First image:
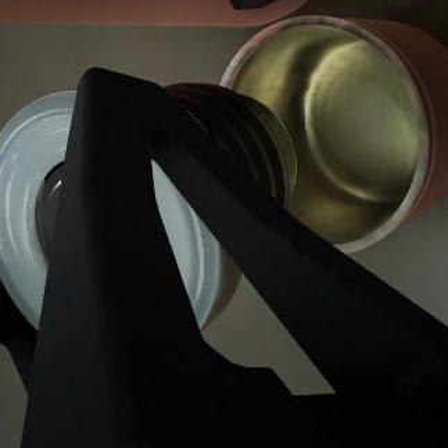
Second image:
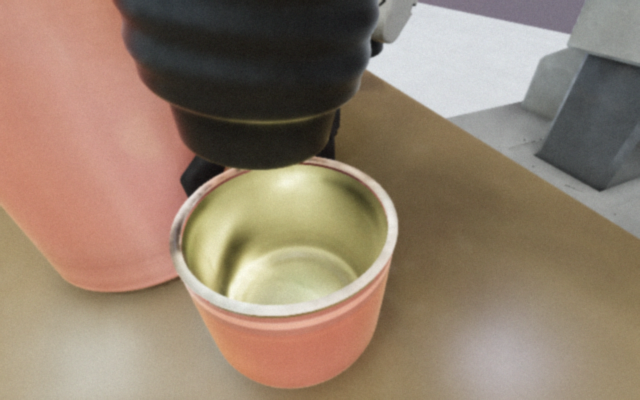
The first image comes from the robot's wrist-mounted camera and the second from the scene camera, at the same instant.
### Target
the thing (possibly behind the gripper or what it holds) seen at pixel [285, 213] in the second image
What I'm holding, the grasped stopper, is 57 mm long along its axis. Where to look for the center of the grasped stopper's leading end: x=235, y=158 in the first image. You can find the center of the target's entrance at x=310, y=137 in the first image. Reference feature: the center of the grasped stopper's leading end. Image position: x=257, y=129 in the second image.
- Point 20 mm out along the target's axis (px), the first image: x=270, y=146
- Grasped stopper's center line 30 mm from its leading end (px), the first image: x=167, y=193
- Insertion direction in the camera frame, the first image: [0.58, -0.10, 0.81]
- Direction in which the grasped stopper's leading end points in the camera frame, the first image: [0.49, -0.20, 0.85]
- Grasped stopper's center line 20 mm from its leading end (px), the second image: x=255, y=30
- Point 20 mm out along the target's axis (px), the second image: x=278, y=153
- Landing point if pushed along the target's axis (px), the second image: x=272, y=222
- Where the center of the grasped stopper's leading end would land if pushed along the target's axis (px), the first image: x=294, y=143

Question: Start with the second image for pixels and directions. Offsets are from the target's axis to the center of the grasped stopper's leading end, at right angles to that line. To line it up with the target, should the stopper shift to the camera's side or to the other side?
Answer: the other side

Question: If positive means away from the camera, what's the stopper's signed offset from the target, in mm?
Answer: -3.0 mm

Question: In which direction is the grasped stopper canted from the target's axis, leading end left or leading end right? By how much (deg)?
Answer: Left, 7 degrees

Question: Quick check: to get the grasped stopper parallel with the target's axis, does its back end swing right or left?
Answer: Left

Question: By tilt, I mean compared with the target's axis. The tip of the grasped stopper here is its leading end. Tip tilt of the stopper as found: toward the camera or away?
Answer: As found, the tip is tilted 4° away from the camera.

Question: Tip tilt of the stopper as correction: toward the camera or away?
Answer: As correction, the tip should be tilted 4° toward the camera.
